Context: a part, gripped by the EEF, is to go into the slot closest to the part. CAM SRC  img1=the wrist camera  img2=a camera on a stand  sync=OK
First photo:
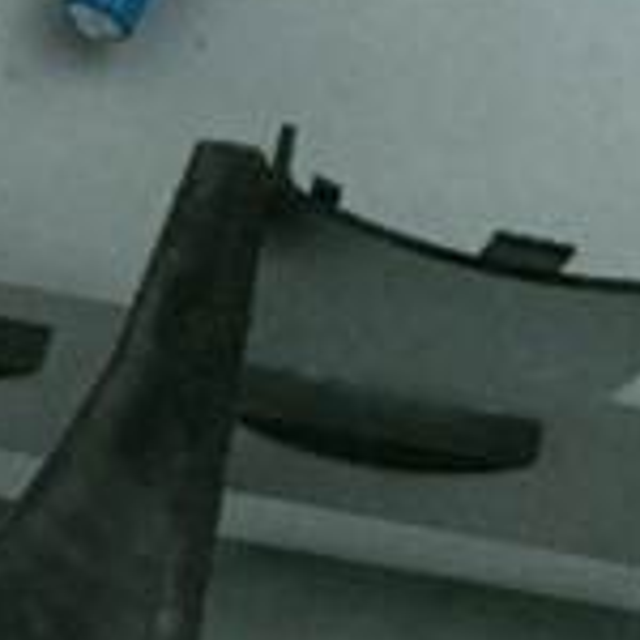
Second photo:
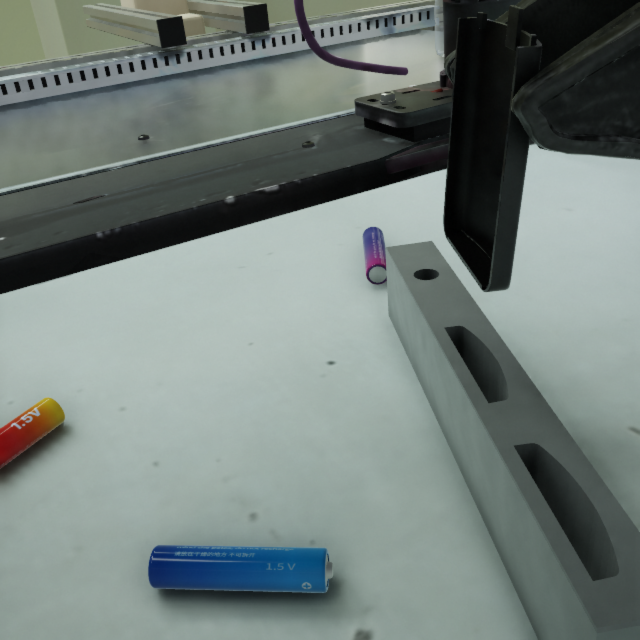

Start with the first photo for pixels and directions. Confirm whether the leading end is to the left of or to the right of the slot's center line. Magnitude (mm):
1 mm right

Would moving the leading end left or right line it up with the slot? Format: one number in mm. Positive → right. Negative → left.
-1

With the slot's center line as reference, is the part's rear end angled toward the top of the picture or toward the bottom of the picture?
down

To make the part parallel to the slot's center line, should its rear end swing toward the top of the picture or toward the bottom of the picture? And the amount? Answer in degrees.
3 degrees up

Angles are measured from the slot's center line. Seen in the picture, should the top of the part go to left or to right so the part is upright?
right

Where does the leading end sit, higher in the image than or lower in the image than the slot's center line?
higher

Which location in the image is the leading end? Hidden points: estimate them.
[425, 359]

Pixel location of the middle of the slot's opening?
[370, 427]

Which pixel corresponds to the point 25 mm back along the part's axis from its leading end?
[464, 309]

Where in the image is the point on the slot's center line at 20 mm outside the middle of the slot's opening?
[402, 388]

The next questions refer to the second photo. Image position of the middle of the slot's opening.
[479, 359]

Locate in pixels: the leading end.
[478, 262]

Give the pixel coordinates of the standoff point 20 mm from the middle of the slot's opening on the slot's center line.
[481, 296]

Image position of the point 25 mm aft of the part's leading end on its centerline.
[488, 168]

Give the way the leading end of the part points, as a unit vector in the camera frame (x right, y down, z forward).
[0.02, 0.85, 0.52]

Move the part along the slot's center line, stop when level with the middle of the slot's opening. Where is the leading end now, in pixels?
[476, 359]

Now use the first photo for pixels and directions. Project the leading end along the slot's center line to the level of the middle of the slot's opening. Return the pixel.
[375, 420]

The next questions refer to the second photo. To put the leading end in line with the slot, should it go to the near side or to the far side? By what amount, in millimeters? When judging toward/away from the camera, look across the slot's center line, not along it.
0 mm
